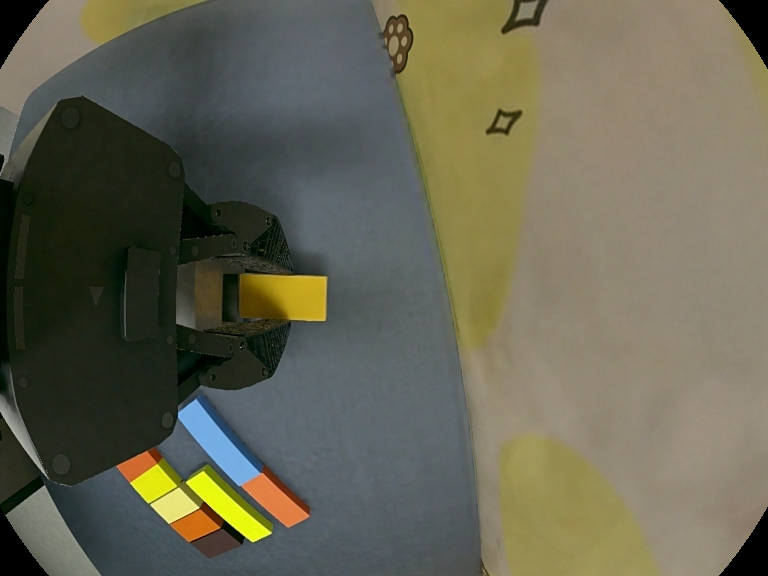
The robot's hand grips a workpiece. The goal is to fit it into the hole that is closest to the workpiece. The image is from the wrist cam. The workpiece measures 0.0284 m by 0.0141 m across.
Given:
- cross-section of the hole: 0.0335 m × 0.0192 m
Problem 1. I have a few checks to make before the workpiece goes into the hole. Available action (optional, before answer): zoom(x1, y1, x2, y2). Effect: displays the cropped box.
zoom(220, 250, 370, 400)
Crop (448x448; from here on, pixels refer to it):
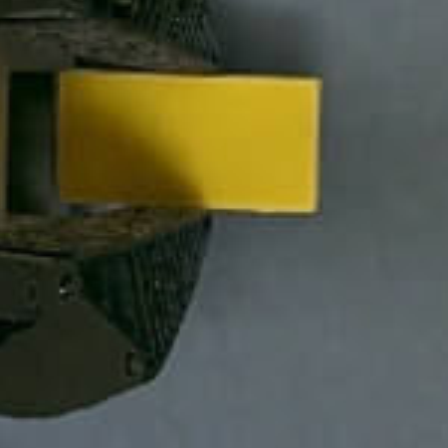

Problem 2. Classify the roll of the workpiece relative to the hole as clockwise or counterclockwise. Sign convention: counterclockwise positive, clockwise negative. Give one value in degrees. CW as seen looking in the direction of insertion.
5

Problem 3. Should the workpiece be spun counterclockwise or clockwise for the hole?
Clockwise

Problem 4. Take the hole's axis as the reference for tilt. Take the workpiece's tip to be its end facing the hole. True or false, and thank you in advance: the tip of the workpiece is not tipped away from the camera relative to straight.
True

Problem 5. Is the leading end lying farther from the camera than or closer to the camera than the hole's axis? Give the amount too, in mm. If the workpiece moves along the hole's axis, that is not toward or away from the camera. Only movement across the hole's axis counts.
6.0 mm farther

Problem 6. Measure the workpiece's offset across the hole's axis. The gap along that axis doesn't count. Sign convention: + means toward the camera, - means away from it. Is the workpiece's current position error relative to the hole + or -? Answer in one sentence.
The error is -.
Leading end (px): (66, 133)
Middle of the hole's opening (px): (30, 145)
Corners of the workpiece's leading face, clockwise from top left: (58, 70), (77, 69), (76, 192), (57, 201)
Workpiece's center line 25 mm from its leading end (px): (173, 138)
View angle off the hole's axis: 58°
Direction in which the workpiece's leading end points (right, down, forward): [-0.99, -0.04, -0.14]
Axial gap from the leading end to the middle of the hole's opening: 6.2 mm
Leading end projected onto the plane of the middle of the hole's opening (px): (44, 132)
